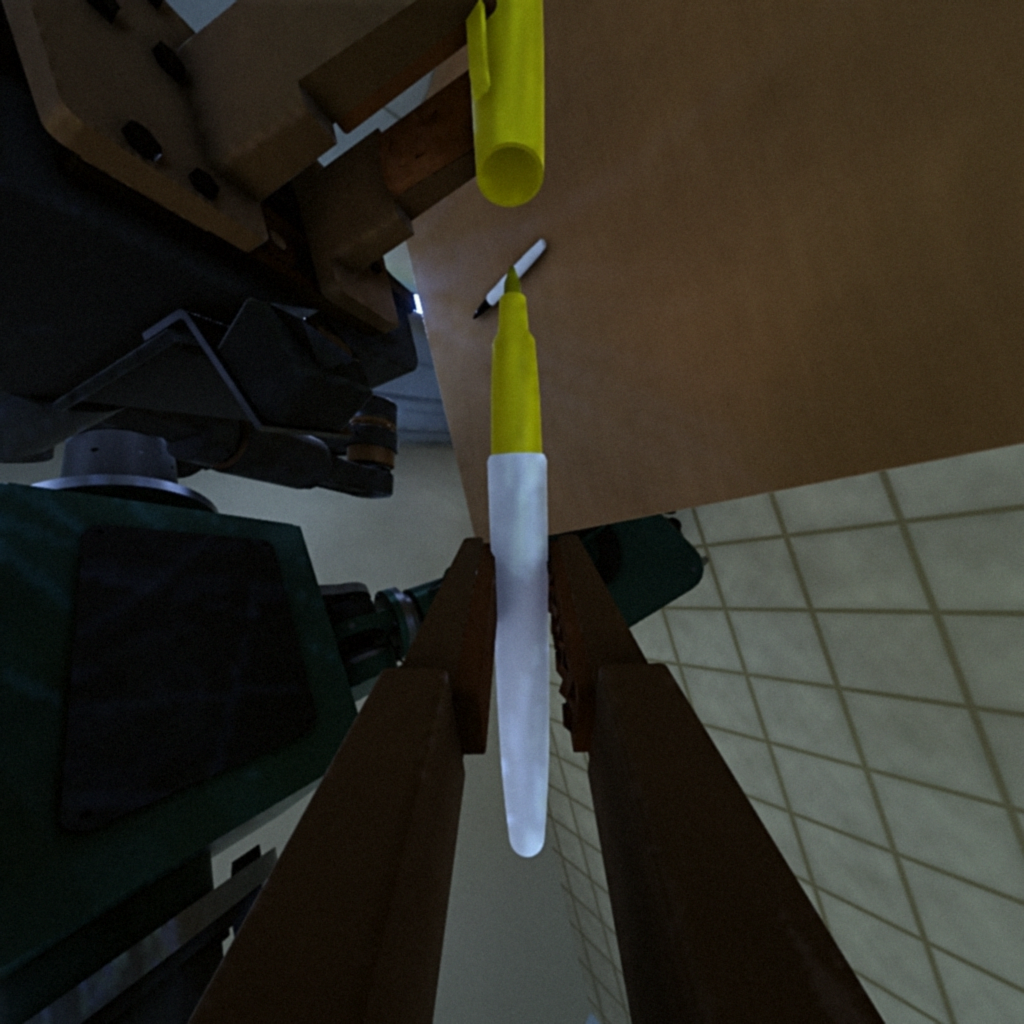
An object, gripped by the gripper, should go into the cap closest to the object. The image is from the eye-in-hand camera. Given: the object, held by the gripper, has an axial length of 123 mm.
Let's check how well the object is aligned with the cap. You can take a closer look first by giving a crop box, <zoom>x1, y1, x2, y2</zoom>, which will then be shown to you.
<zoom>310, 0, 720, 410</zoom>
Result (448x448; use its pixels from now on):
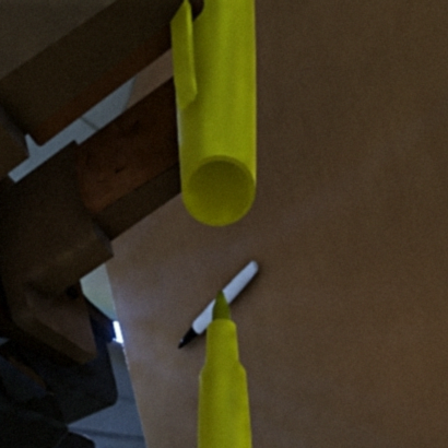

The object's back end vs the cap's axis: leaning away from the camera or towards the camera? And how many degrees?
Towards, 3°

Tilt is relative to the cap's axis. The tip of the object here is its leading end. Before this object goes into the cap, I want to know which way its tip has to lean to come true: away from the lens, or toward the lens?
Toward the lens

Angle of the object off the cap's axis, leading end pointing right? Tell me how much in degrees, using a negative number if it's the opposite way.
0

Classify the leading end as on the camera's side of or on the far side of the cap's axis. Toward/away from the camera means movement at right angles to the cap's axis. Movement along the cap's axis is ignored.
Camera's side

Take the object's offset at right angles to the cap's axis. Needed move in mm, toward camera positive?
-3.2 mm
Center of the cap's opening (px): (218, 194)
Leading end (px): (220, 292)
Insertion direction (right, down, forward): [-0.03, -0.99, -0.14]
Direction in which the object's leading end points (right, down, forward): [-0.03, -1.00, -0.09]
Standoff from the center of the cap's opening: 17.7 mm
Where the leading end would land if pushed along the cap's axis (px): (217, 176)
